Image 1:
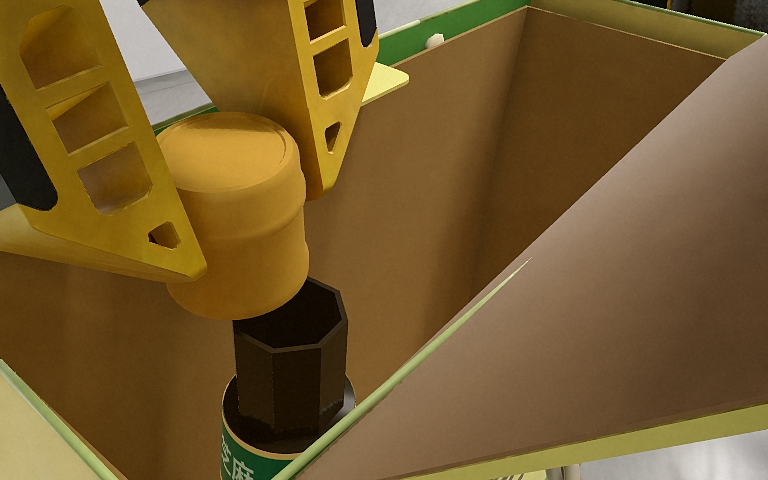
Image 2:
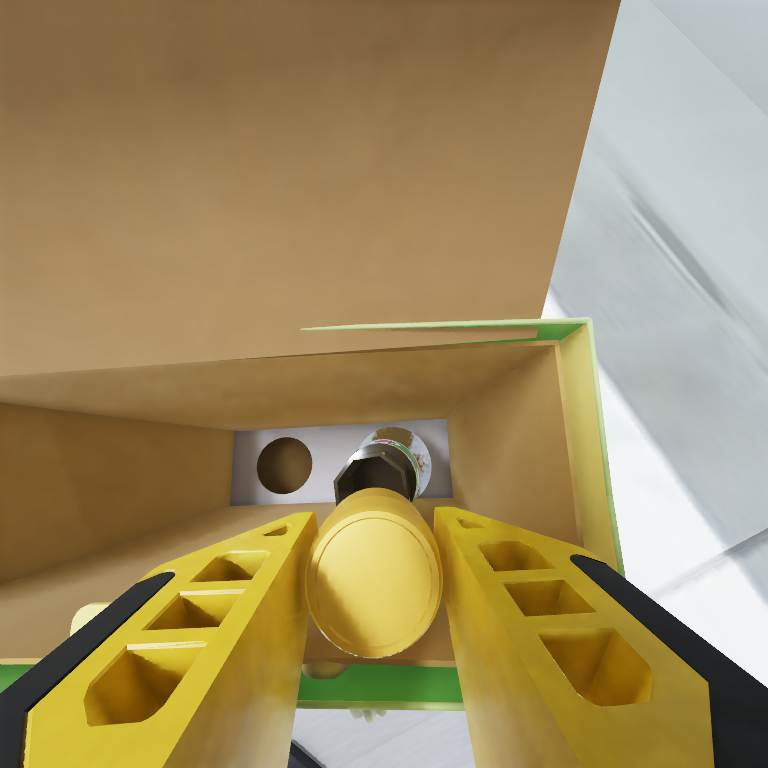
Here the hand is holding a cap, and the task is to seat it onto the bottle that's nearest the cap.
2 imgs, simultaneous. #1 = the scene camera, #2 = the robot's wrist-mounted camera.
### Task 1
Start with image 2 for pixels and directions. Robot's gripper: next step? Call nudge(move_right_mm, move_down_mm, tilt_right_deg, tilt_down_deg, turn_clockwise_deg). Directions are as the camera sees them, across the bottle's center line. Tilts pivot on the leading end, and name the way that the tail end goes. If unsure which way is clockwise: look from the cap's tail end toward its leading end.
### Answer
nudge(-2.5, -14.8, -6, 2, 0)
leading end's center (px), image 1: (238, 267)
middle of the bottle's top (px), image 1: (289, 311)
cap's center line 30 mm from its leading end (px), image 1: (223, 164)
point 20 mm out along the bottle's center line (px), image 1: (288, 242)
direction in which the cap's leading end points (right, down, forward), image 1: [-0.03, 0.75, 0.66]
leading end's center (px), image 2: (375, 540)
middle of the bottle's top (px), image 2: (370, 491)
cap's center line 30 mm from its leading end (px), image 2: (374, 574)
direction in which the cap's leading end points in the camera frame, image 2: [-0.01, 0.22, 0.98]
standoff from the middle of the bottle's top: 6 mm
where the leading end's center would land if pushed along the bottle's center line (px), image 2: (377, 535)
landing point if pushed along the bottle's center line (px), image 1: (239, 287)

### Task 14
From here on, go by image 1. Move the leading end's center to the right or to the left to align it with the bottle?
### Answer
right

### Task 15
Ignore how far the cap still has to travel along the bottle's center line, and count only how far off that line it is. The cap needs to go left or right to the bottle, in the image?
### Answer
Right
